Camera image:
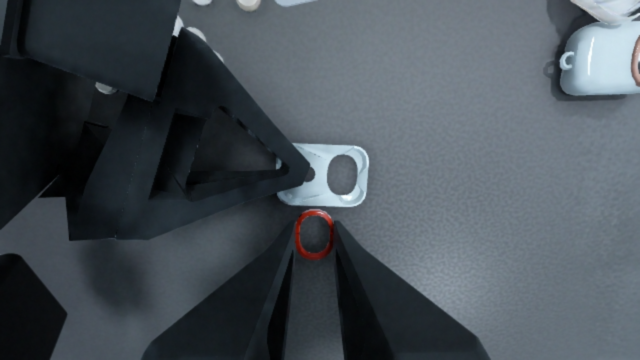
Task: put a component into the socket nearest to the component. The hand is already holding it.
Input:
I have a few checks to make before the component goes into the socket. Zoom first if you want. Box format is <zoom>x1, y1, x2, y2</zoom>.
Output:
<zoom>180, 100, 440, 360</zoom>
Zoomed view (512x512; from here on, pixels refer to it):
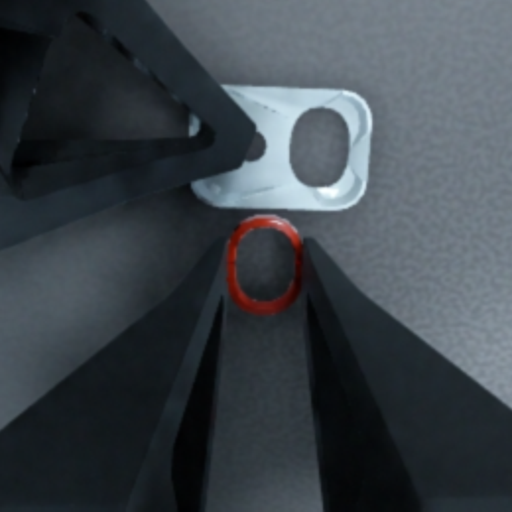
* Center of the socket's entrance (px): (280,149)
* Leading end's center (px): (264,262)
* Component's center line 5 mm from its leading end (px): (264,269)
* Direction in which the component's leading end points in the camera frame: [-0.04, -0.15, 0.99]

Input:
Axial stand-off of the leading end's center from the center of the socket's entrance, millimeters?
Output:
Unclear from nearly end-on: about 2 to 15 mm. A look from the side would settle it.
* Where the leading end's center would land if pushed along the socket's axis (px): (264,250)

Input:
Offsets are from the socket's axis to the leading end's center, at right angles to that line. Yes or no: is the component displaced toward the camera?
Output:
No

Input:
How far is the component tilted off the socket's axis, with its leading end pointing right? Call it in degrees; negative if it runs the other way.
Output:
0
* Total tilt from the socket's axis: 1°
